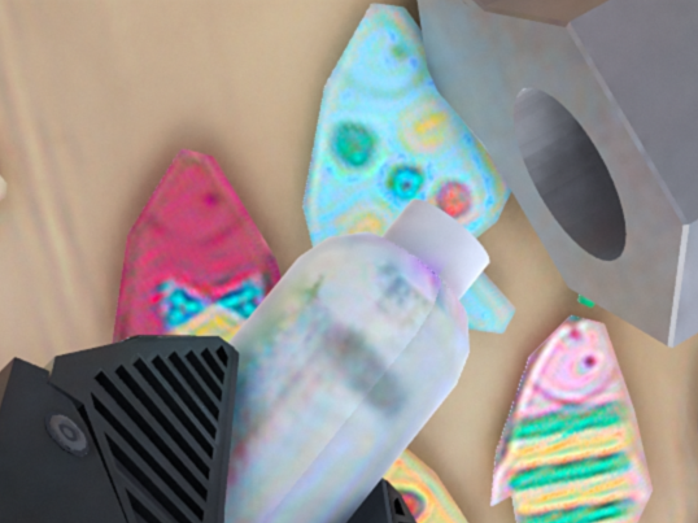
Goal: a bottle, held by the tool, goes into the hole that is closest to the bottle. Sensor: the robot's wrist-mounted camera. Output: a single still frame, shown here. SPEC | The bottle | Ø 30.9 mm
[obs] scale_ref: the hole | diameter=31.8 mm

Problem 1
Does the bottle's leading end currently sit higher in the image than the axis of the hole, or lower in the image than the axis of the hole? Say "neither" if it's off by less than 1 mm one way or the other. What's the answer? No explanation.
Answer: Higher
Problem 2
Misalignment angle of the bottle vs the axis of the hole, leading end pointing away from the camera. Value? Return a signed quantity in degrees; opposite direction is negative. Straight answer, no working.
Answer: 0
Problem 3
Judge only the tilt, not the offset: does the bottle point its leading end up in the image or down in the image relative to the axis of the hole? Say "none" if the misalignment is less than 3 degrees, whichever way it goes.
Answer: Up
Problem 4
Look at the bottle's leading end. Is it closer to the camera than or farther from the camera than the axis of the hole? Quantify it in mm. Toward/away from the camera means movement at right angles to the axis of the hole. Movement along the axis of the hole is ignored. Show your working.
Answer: Leading end at (449, 232), hole at (567, 176)
Gap along the axis ≈ 24.5 mm
Pushed straight in, it lands at (581, 157)
Its miss has a component of 21.9 px closer to the camera
Scale that way ≈ 2.37 px/mm
Offset = 21.9 / 2.37 = 9.2 mm
So: Closer, 9.2 mm
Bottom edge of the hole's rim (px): (613, 260)
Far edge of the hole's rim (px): (538, 192)
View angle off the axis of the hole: 69 degrees
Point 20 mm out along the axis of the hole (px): (464, 234)
